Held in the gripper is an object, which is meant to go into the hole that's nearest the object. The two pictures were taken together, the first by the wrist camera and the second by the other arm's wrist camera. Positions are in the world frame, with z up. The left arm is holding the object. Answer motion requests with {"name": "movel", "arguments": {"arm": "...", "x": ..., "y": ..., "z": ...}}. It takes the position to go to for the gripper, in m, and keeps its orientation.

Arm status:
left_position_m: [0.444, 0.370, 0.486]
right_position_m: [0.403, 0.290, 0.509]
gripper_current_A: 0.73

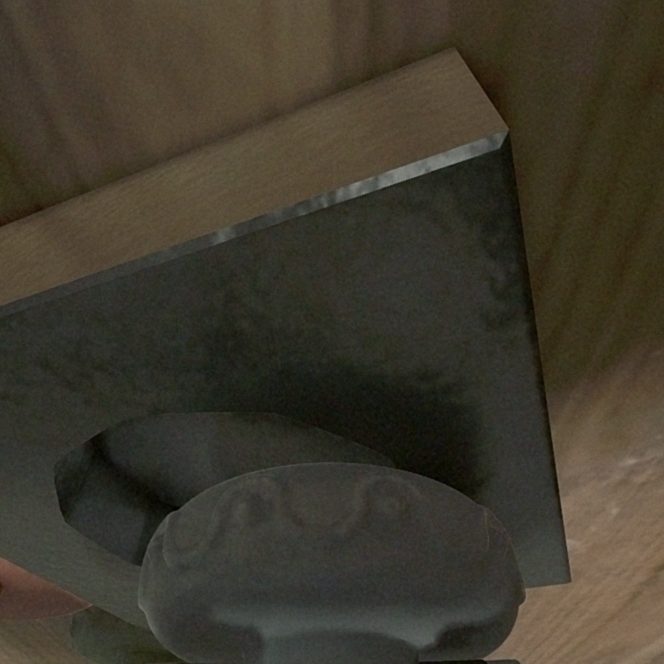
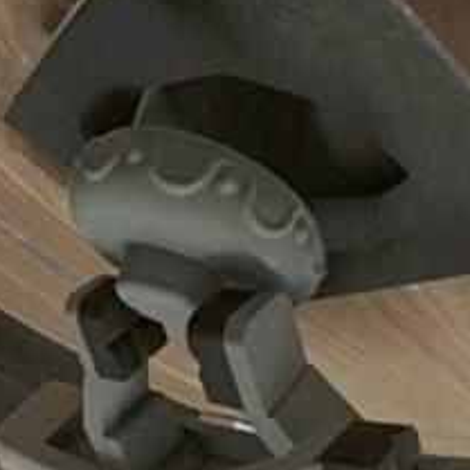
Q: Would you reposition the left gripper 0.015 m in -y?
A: {"name": "movel", "arguments": {"arm": "left", "x": 0.444, "y": 0.355, "z": 0.486}}
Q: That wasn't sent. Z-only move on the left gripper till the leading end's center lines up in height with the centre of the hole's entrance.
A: {"name": "movel", "arguments": {"arm": "left", "x": 0.444, "y": 0.370, "z": 0.482}}
